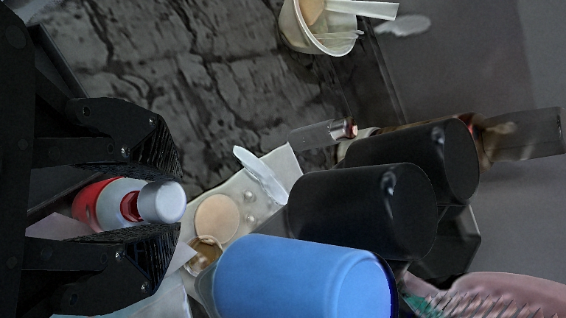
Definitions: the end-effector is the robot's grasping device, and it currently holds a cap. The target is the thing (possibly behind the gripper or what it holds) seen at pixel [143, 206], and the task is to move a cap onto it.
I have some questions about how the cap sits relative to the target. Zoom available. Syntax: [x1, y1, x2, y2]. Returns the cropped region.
[120, 160, 220, 260]
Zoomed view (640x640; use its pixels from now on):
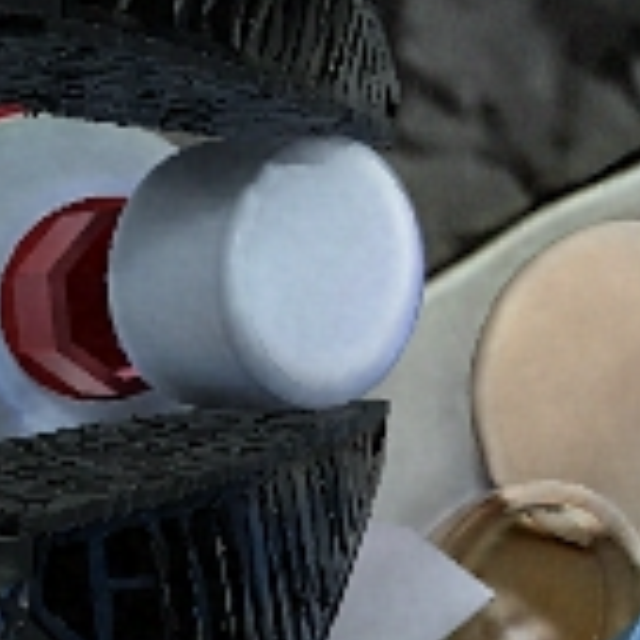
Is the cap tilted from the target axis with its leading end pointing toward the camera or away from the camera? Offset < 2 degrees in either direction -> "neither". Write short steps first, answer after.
Leading end at (208, 273)
10 mm back along its center line: (295, 271)
If it were straight, that would be at (251, 270)
The difference has a component of 47.7 px away from the camera
At about 11.86 px/mm, that's 47.7 / 11.86 = 4.0 mm
Its tail end leans asin(4.0 / 10) = 24° that way, so its leading end points toward the camera
Final answer: toward
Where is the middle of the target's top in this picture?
(147, 296)
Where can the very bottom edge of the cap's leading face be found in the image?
(207, 408)
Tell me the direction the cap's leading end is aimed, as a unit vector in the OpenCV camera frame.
[-0.90, 0.07, 0.43]
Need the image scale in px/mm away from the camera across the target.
11.2
